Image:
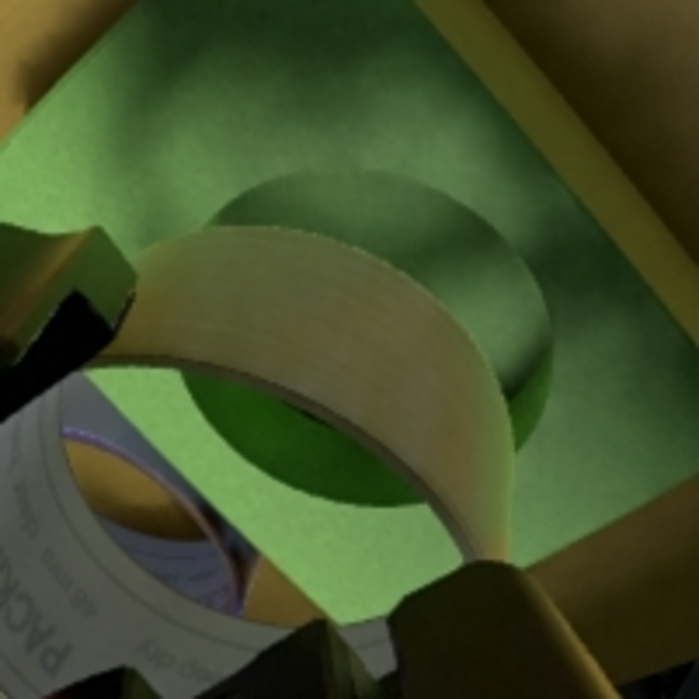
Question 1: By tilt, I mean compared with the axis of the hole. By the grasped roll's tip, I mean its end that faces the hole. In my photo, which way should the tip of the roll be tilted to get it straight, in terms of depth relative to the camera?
Toward the camera
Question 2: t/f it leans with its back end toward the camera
true
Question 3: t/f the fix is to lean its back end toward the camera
false
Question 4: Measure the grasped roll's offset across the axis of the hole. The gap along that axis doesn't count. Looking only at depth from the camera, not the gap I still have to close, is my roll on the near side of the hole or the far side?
It's on the near side.
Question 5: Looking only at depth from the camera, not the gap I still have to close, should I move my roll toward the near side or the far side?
Toward the far side.
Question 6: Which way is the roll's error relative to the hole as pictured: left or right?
Left
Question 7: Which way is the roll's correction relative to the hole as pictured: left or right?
Right
